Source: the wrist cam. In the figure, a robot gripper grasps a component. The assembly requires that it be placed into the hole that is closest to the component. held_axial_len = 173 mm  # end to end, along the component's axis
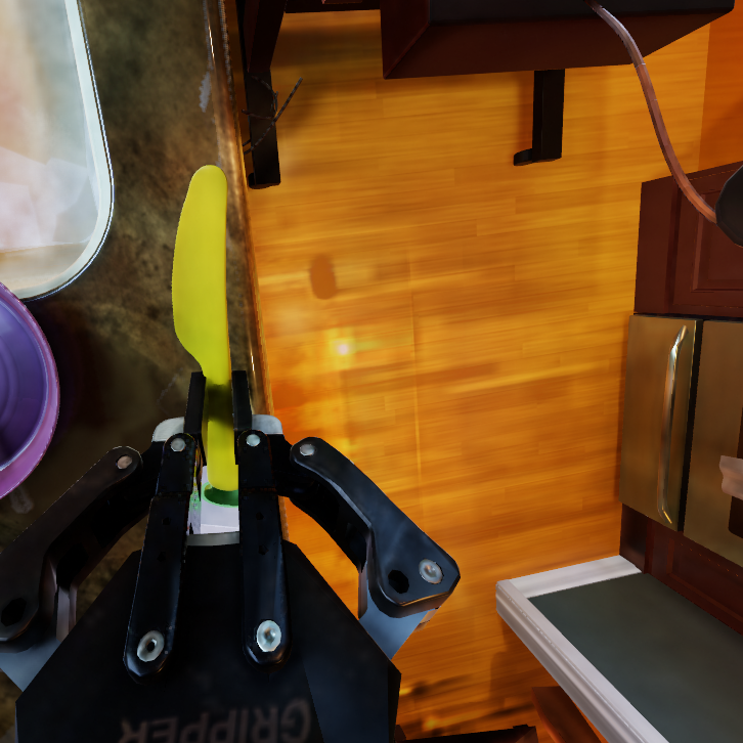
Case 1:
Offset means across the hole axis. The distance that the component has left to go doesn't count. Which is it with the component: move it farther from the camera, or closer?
Move it closer to the camera, 3.1 mm.
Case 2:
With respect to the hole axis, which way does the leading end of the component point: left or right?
Right
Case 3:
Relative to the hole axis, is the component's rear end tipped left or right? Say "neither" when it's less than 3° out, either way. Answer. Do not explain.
Left
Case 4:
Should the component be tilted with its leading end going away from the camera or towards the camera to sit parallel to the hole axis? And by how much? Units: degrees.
Away, 1°
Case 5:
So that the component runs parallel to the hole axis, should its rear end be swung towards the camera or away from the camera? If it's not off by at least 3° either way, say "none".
none
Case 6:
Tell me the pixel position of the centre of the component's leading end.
(228, 488)
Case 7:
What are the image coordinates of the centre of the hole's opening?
(228, 493)
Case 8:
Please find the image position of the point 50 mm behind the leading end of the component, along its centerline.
(223, 429)
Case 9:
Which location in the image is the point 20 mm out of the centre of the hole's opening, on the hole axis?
(231, 473)
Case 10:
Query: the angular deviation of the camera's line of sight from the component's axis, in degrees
34°
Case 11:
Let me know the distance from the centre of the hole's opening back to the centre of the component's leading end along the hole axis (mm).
0.3 mm
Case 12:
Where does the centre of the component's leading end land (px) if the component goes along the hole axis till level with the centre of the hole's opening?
(228, 488)
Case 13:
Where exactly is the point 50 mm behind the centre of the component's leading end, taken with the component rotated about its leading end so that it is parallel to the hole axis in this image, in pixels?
(236, 432)
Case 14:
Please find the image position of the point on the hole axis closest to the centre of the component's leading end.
(228, 493)
